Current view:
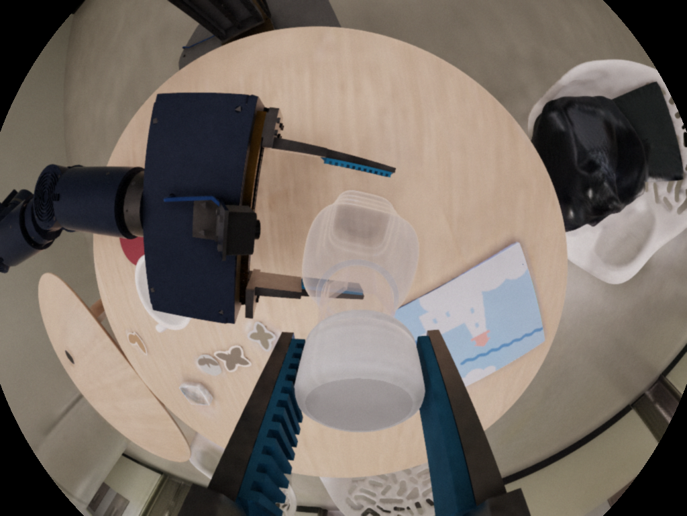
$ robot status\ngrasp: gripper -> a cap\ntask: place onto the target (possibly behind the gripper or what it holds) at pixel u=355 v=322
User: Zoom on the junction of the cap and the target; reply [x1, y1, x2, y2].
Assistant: [260, 260, 440, 440]
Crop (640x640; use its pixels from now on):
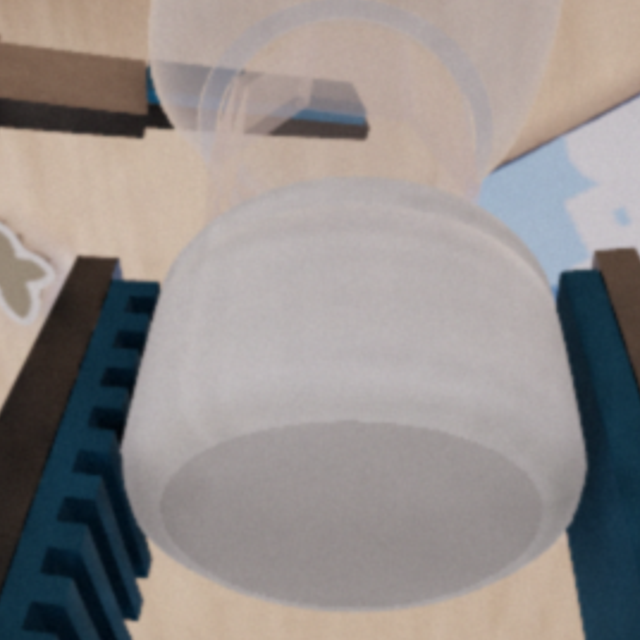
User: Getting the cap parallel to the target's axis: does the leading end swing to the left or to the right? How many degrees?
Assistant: 1° right
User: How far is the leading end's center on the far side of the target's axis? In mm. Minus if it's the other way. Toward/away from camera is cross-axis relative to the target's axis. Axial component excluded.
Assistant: +1.5
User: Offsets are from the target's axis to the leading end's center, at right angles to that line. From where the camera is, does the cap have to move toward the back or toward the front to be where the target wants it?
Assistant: front
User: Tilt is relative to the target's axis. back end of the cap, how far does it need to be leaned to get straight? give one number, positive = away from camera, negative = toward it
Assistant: -7°
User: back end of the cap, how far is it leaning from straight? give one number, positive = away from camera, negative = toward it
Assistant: +7°
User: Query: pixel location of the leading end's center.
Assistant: [356, 311]
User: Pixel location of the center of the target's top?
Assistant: [338, 221]
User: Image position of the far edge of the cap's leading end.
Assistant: [348, 421]
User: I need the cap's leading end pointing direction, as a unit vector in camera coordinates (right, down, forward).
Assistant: [0.06, -0.43, 0.90]
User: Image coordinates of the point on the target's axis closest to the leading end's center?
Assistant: [333, 296]
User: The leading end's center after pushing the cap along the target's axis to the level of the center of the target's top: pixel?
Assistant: [358, 236]
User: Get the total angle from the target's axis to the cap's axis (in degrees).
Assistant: 7
